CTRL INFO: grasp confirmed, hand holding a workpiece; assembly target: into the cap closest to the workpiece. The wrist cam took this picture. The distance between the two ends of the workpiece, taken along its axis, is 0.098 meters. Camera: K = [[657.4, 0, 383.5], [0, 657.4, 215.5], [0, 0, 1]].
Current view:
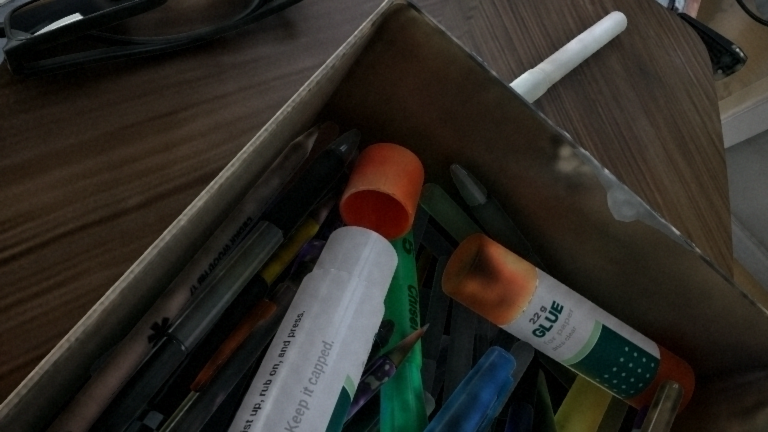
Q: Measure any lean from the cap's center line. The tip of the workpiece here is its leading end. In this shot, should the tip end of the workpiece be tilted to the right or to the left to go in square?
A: It should be tilted to the left.
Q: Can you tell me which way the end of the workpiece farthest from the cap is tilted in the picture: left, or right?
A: Left
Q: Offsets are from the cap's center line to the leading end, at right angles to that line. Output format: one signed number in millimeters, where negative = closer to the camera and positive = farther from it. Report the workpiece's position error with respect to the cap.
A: -5
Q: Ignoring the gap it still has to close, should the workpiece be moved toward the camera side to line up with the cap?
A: No
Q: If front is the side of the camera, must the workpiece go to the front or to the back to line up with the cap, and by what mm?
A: To the back, 5 mm.
